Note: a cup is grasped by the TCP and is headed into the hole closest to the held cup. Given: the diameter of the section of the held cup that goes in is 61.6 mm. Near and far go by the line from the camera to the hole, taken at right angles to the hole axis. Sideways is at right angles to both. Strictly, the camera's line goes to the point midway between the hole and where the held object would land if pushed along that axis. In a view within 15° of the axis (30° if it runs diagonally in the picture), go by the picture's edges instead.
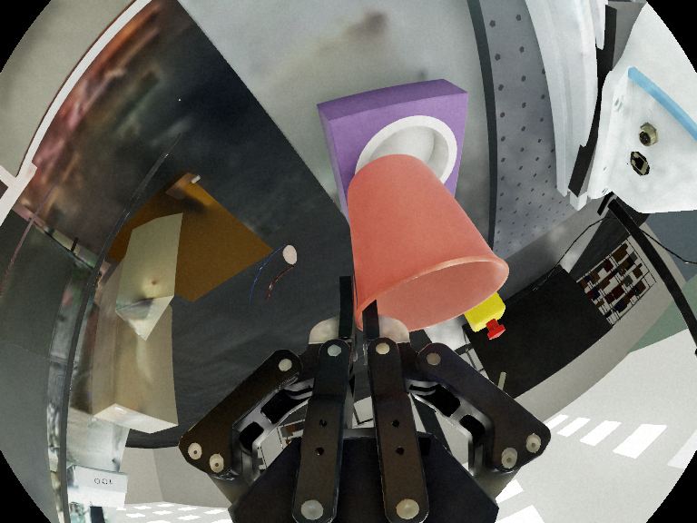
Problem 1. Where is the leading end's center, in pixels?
(389, 187)
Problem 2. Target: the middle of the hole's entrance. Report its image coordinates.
(409, 168)
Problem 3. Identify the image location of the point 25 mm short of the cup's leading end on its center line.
(401, 215)
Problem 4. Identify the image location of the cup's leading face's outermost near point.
(367, 161)
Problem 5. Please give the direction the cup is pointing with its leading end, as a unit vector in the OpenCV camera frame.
[-0.19, -0.83, 0.52]
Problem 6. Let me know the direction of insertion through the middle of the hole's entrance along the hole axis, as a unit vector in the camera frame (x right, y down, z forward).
[-0.31, -0.76, 0.56]
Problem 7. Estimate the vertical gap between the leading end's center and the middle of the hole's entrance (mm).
4.6
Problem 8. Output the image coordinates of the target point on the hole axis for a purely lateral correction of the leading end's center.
(412, 171)
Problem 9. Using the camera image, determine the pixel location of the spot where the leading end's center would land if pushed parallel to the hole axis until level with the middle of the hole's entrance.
(387, 183)
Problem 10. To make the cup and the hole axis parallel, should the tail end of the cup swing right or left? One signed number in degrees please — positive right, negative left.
8.5
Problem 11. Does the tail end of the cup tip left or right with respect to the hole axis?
left
